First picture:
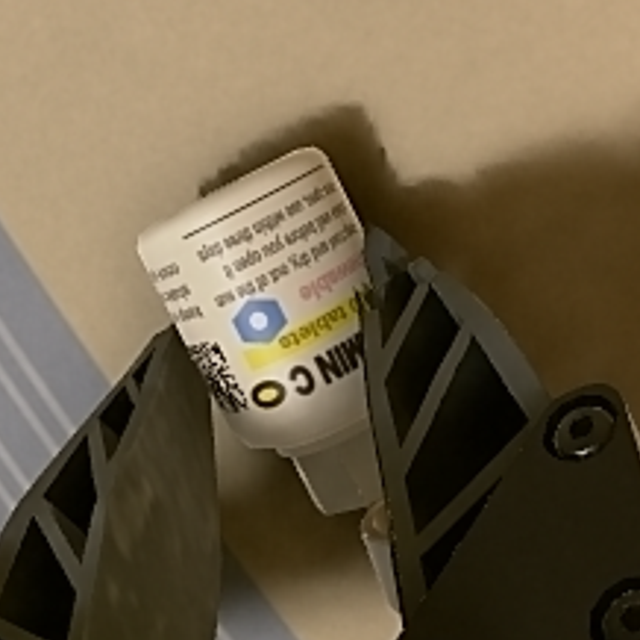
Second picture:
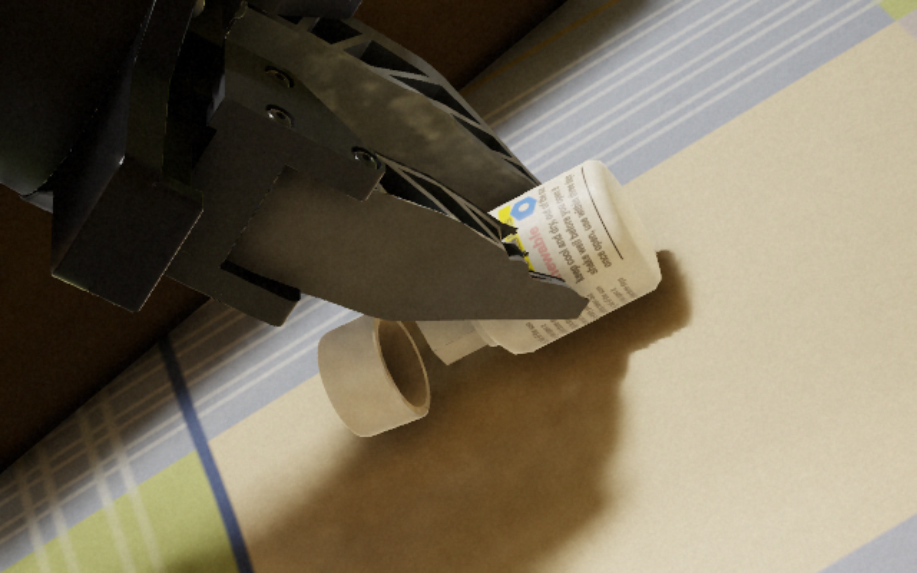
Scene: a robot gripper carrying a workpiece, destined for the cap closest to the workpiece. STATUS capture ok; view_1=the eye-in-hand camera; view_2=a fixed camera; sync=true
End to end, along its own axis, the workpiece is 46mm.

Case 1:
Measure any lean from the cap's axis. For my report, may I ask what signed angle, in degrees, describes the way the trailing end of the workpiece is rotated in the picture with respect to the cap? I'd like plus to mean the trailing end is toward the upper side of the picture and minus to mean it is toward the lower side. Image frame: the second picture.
+5°

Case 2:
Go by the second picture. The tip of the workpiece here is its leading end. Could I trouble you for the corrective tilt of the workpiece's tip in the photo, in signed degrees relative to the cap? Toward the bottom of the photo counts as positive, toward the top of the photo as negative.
-5°

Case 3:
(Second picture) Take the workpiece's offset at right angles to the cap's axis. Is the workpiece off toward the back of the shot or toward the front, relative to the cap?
Toward the back

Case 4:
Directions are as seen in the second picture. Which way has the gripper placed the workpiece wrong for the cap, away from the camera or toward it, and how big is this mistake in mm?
Away from the camera, 6 mm.

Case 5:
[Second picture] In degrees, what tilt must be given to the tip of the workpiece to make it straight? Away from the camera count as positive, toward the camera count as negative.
+6°
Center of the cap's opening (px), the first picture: [437, 501]
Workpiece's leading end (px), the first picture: [372, 480]
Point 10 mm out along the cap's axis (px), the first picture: [417, 438]
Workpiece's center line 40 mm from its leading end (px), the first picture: [242, 225]
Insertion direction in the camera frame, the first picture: [0.33, 0.94, 0.10]
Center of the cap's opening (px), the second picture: [402, 362]
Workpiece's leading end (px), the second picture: [428, 324]
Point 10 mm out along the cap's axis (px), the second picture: [447, 343]
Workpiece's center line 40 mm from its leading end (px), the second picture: [605, 232]
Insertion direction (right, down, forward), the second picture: [-0.88, 0.37, 0.31]
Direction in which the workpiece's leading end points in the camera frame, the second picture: [-0.87, 0.45, 0.20]
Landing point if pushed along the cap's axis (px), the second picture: [403, 335]
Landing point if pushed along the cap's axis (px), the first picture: [384, 516]

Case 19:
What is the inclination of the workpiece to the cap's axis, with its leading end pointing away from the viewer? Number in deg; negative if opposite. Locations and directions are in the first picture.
-1

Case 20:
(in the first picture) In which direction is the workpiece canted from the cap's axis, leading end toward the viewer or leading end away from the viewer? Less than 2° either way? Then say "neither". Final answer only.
neither

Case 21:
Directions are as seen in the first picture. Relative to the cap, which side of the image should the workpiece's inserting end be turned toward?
Left

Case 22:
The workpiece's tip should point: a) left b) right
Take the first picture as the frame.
a
